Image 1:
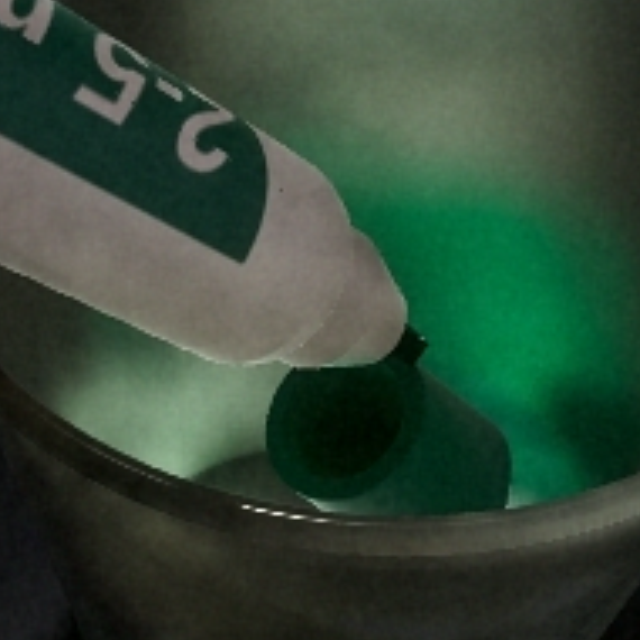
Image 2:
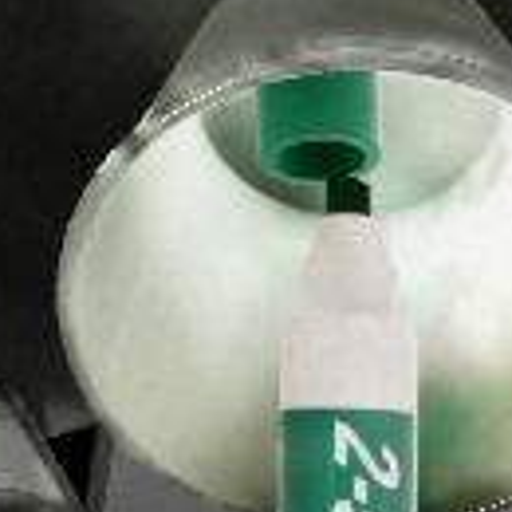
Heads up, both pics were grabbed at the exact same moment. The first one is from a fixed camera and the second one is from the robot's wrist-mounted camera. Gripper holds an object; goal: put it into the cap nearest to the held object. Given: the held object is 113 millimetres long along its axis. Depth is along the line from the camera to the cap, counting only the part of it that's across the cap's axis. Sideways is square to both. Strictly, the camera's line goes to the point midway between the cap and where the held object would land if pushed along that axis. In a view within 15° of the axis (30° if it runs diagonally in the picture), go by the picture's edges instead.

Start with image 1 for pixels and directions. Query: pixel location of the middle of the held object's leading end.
(412, 345)

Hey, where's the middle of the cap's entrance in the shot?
(341, 416)

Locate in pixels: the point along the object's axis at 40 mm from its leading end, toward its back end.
(85, 166)

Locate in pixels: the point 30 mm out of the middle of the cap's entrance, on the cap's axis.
(173, 278)

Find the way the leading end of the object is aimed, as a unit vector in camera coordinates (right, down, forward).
[0.69, 0.23, 0.69]

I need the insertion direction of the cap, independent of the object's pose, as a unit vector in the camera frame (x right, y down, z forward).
[0.54, 0.30, 0.79]

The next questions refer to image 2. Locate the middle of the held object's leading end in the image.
(344, 170)

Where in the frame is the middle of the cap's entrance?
(320, 160)

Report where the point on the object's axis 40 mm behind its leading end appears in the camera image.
(341, 486)

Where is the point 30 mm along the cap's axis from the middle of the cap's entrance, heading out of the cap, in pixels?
(334, 372)

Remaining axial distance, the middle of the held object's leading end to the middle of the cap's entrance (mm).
6.1 mm

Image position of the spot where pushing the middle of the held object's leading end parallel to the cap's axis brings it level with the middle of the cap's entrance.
(340, 127)

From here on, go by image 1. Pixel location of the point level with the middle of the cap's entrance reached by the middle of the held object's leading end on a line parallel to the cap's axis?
(439, 371)

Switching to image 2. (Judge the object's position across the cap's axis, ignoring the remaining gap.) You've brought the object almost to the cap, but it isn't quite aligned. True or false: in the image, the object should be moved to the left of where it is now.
True

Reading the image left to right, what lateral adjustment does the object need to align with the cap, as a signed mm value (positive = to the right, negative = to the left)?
-2.9 mm

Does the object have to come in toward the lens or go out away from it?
out

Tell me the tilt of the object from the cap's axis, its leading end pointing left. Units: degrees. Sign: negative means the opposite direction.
-3.7

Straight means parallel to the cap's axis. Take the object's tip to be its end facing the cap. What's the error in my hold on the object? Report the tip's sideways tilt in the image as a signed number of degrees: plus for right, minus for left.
3.7°

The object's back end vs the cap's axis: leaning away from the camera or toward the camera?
Away

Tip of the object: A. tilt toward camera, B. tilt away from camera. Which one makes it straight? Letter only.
B

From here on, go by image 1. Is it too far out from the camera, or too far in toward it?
Too far in toward the camera, 4.6 mm.

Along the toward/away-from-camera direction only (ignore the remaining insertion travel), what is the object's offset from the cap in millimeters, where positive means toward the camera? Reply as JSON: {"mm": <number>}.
{"mm": 4.6}

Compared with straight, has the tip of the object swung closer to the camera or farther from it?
closer

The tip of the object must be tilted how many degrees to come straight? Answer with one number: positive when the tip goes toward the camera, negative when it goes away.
-5.7°
